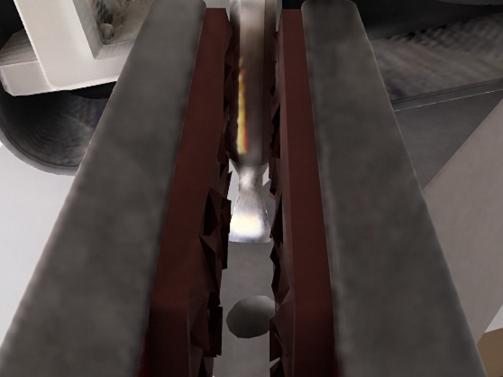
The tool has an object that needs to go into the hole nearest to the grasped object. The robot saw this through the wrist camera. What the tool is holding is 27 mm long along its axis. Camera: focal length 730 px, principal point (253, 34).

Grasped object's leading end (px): (249, 240)
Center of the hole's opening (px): (252, 316)
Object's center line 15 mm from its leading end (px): (251, 107)
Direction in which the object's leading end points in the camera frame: [-0.02, 0.97, 0.24]
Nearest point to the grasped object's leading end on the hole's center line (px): (224, 232)
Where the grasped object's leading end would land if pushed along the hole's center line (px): (276, 326)

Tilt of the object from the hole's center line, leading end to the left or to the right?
Left

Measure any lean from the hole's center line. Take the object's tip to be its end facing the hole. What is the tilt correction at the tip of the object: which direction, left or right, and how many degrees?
Right, 17°

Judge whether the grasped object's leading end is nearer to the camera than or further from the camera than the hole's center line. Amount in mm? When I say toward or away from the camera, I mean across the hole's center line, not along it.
3 mm nearer

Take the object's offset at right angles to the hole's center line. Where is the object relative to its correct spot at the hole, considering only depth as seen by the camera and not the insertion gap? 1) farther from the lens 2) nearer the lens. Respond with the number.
2

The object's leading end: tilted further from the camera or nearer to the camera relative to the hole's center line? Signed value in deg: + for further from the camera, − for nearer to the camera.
-9

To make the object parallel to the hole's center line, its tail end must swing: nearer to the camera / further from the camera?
Nearer
